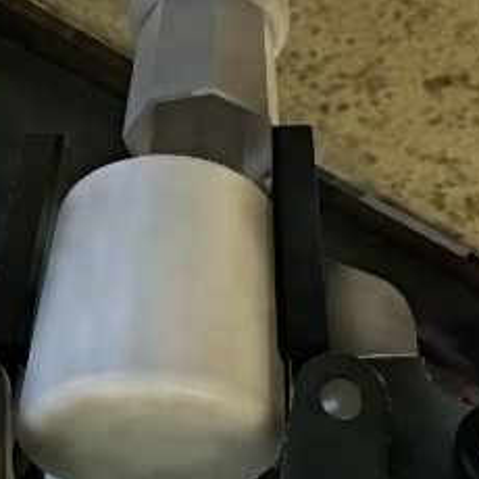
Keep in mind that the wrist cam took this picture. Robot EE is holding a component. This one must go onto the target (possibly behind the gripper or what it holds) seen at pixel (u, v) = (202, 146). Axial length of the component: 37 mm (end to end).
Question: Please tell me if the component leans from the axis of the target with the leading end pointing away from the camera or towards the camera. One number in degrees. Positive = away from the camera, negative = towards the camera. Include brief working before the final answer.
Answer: Leading end at (170, 220)
30 mm back along its center line: (158, 402)
If it were straight, that would be at (155, 400)
The difference has a component of 1.5 px away from the camera
At about 3.74 px/mm, that's 1.5 / 3.74 = 0.4 mm
Its tail end leans asin(0.4 / 30) = 1° that way, so its leading end points towards the camera
Answer: -1
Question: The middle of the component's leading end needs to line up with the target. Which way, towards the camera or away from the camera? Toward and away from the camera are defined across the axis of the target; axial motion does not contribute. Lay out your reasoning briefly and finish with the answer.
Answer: Leading end at (170, 220), target at (202, 146)
Gap along the axis ≈ 22.2 mm
Pushed straight on, it lands at (177, 125)
Its miss has a component of 19.7 px towards the camera
Scale that way ≈ 3.8 px/mm
Offset = 19.7 / 3.8 = 5.2 mm
Answer: away
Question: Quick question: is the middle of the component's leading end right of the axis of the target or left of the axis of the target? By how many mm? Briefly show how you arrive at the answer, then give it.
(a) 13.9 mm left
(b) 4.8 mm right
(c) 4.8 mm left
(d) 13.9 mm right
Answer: Leading end at (170, 220), target at (202, 146)
Gap along the axis ≈ 22.2 mm
Pushed straight on, it lands at (177, 125)
Its miss has a component of 25.6 px left
Scale that way ≈ 5.35 px/mm
Offset = 25.6 / 5.35 = 4.8 mm
Answer: c
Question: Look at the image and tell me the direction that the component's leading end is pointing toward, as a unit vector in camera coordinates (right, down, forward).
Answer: [0.01, -0.64, 0.77]
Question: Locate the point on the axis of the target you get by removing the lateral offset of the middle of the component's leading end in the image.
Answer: (197, 242)
